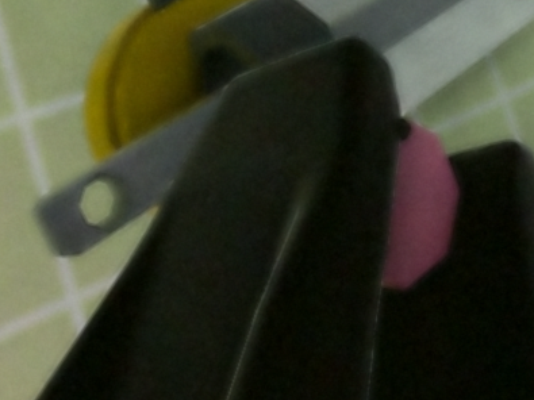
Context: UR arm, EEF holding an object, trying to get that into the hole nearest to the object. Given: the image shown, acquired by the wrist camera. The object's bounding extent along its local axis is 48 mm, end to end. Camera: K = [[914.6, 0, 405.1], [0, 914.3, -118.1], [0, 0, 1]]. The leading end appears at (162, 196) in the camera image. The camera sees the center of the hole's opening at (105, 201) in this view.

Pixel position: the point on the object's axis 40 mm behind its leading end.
(350, 198)
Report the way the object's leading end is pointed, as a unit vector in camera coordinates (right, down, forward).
[-0.67, 0.24, 0.70]
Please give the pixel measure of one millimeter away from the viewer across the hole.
7.0
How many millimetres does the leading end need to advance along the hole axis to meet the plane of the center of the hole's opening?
12.6 mm
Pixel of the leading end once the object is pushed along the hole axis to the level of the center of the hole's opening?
(130, 197)
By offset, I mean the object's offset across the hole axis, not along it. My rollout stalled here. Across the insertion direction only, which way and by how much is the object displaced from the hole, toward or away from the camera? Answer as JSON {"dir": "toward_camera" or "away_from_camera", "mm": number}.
{"dir": "away_from_camera", "mm": 3.6}
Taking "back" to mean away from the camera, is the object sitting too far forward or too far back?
too far back
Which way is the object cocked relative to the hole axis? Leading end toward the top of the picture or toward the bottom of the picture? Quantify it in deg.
Up, 1 deg
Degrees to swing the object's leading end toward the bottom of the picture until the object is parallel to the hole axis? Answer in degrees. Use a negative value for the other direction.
+1
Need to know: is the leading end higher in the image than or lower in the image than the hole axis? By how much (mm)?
Higher, 0.4 mm
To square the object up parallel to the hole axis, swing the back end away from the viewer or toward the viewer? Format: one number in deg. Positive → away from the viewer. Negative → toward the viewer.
-7
